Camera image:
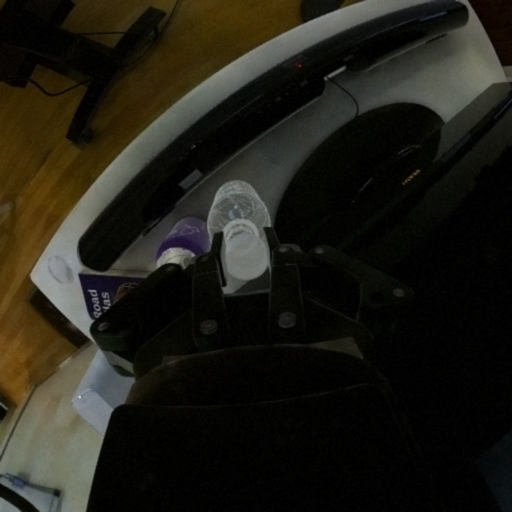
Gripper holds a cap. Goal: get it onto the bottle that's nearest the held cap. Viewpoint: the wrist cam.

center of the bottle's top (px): [241, 242]
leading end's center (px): [246, 252]
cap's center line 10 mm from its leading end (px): [246, 259]
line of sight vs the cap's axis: 26.6°
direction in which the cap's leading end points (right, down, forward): [-0.06, -0.46, 0.89]
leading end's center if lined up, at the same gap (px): [243, 257]
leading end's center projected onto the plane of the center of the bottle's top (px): [243, 238]

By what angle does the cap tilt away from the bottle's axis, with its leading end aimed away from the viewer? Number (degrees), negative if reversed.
-3.8

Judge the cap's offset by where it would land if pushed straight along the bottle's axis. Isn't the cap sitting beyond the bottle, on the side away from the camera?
No

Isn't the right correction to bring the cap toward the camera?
No

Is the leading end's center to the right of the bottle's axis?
yes

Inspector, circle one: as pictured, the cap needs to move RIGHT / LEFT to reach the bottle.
Left
